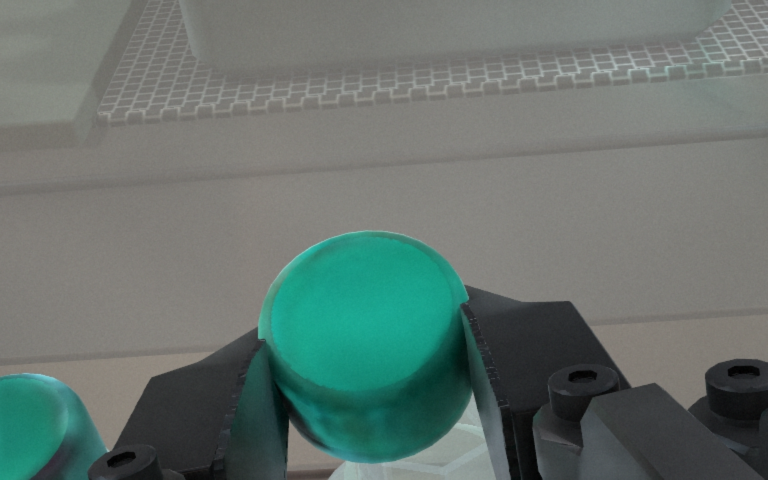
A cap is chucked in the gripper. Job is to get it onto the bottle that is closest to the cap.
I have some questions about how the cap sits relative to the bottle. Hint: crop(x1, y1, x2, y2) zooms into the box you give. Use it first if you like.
crop(180, 90, 570, 480)
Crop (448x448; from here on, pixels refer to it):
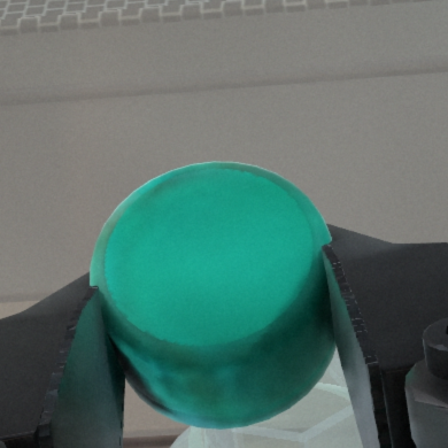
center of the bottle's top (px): (285, 367)
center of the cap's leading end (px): (226, 323)
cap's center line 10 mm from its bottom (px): (216, 284)
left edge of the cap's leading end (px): (114, 339)
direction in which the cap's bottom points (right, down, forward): [0.12, 0.61, 0.78]
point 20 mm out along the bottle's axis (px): (276, 267)
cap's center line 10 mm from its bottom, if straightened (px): (219, 271)
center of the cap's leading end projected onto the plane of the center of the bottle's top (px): (233, 370)

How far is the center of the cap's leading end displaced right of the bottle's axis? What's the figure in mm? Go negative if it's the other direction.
-7

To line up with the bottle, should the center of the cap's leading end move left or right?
right

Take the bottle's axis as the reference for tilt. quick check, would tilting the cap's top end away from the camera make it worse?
no

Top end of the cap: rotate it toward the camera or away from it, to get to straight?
Away

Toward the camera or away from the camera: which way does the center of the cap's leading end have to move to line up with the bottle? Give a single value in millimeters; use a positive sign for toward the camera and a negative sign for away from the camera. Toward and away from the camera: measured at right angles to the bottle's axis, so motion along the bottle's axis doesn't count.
1

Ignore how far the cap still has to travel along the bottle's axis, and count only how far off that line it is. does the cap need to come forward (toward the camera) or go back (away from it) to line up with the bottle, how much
forward, 1 mm
